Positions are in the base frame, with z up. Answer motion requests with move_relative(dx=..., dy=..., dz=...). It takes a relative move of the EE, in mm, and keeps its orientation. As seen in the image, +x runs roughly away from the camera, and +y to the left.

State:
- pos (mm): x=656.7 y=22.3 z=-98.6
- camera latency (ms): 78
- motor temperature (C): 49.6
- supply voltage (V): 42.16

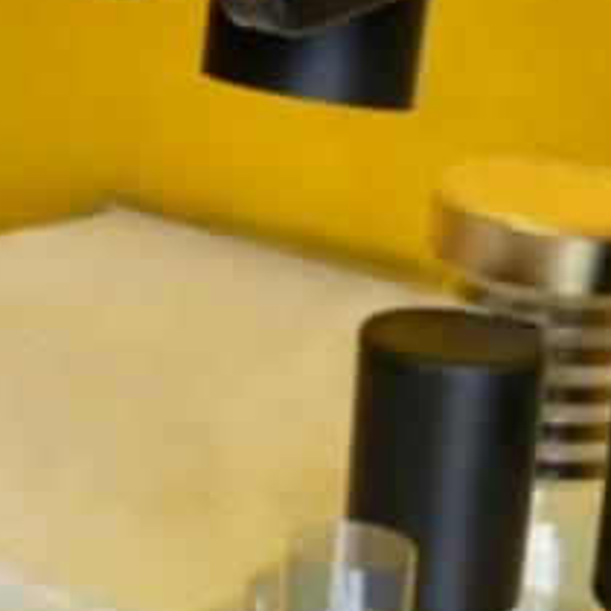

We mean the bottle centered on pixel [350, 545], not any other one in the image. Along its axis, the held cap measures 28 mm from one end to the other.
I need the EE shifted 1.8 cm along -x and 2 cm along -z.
move_relative(dx=-18.0, dy=0.0, dz=-20.0)
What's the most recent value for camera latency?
78 ms
